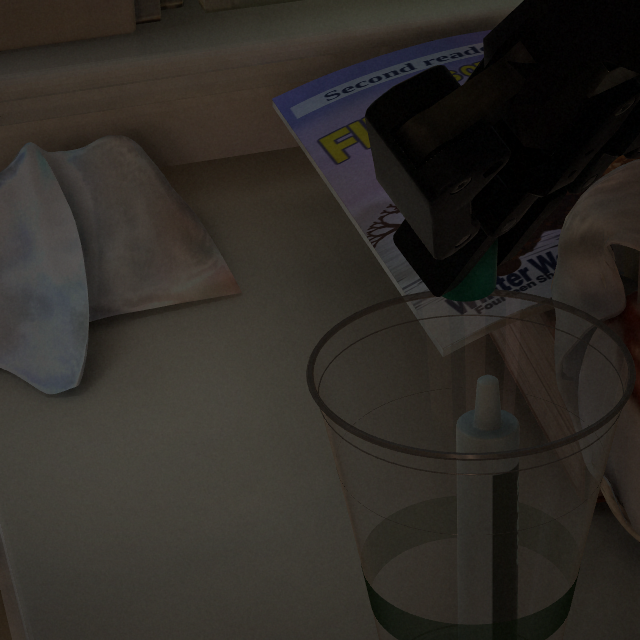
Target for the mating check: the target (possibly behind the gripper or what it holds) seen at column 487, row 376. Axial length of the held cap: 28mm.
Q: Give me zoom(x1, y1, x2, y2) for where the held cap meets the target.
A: zoom(380, 250, 540, 410)
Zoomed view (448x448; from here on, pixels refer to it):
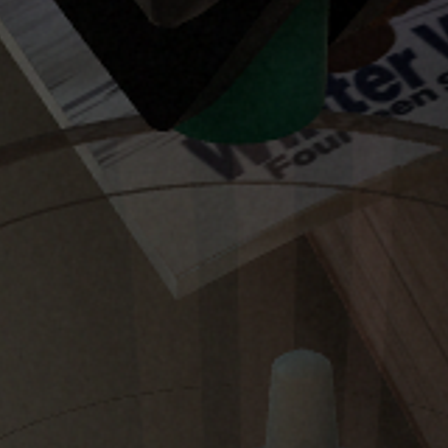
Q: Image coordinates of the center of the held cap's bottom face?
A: [239, 106]
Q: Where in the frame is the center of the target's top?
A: [302, 354]
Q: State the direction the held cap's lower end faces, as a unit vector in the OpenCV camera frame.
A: [0.06, 0.88, 0.47]
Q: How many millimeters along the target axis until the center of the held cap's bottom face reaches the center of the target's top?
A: 26 mm
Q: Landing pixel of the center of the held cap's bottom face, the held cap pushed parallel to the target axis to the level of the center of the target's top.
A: [239, 327]
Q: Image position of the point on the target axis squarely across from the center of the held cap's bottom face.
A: [302, 130]
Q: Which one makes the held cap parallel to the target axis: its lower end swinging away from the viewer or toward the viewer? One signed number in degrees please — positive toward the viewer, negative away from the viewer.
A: -1
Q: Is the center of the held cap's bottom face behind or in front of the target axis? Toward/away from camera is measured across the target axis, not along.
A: Behind
